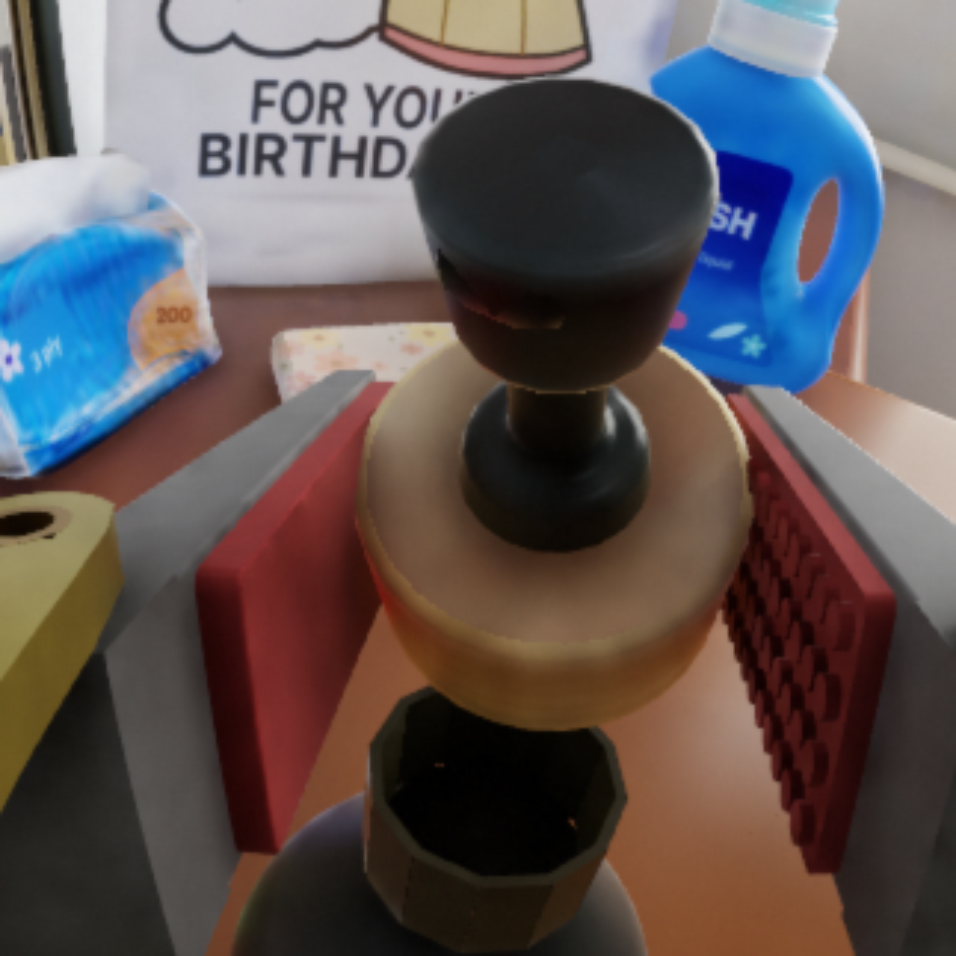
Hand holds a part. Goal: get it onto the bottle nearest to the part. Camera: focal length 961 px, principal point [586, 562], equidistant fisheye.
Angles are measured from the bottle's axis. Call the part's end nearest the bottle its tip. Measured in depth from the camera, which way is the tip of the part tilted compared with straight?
Away from the camera
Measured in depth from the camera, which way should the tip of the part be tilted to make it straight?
Toward the camera
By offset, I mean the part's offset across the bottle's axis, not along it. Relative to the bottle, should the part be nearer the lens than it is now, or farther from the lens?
Nearer
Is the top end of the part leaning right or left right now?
Left
